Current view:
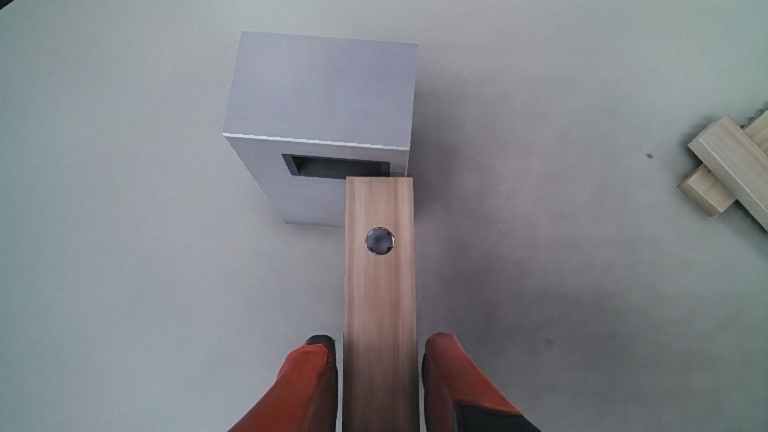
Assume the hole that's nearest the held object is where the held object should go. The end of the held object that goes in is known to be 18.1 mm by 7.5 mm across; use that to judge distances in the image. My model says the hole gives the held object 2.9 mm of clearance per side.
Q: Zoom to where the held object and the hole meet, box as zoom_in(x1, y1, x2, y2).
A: zoom_in(180, 0, 550, 370)
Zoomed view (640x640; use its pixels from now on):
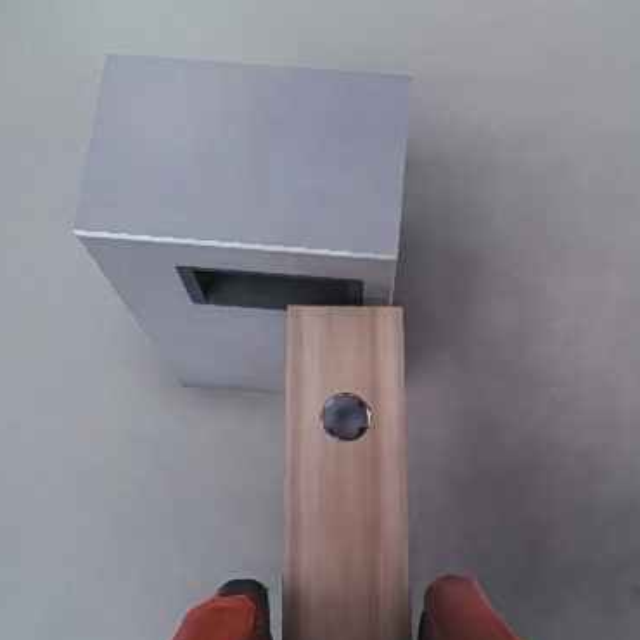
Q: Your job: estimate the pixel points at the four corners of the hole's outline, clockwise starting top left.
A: [192, 270], [346, 282], [347, 312], [206, 301]
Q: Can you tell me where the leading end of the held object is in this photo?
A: [344, 313]
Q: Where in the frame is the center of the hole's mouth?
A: [273, 292]
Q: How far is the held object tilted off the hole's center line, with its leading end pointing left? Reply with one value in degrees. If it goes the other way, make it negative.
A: +5
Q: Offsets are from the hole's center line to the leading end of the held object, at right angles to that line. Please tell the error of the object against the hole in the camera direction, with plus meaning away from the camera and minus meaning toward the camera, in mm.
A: -1.5 mm
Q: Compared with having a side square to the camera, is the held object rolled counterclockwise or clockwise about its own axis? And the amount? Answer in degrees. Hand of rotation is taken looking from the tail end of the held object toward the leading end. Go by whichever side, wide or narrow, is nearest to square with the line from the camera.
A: 3° clockwise
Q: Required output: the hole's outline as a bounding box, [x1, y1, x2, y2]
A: [192, 270, 347, 312]
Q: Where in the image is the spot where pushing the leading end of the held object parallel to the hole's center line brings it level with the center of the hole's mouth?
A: [345, 297]
